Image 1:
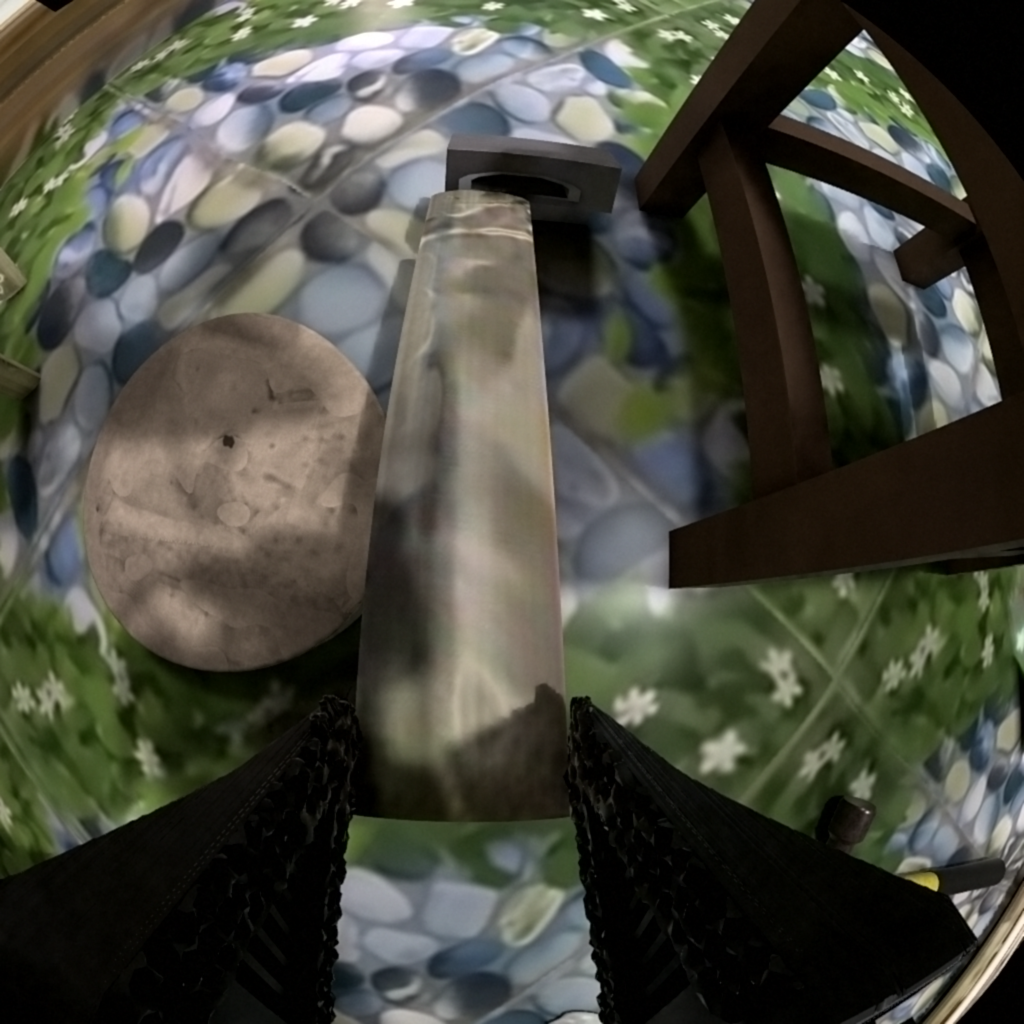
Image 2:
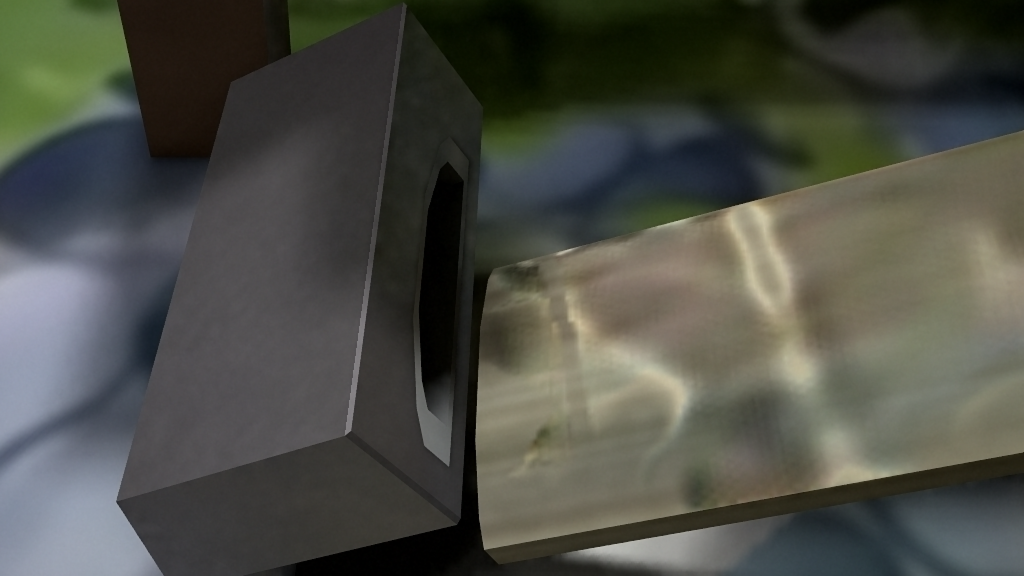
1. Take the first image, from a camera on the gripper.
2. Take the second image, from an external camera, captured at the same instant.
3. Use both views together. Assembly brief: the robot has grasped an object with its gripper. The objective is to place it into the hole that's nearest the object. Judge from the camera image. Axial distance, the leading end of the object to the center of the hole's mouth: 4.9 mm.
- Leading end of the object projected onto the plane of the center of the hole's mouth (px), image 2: x=460, y=406
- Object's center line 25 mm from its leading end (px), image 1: x=478, y=221
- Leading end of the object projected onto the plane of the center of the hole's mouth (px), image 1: x=480, y=195
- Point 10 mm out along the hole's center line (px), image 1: x=521, y=190
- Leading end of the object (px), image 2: x=490, y=397
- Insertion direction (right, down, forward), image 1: [-0.03, -0.82, 0.57]
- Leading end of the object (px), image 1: x=480, y=198
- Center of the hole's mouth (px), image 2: x=440, y=275
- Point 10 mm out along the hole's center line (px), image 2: x=499, y=255

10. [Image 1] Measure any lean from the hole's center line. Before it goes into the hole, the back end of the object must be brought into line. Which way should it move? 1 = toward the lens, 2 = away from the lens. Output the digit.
1

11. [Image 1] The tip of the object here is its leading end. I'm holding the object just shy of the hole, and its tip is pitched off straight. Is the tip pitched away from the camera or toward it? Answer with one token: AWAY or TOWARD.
TOWARD

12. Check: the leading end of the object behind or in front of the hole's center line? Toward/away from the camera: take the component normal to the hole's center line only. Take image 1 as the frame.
Behind
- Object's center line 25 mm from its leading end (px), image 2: x=661, y=359

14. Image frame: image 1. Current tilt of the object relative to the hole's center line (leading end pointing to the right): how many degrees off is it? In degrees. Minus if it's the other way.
0
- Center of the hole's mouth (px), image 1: x=520, y=184
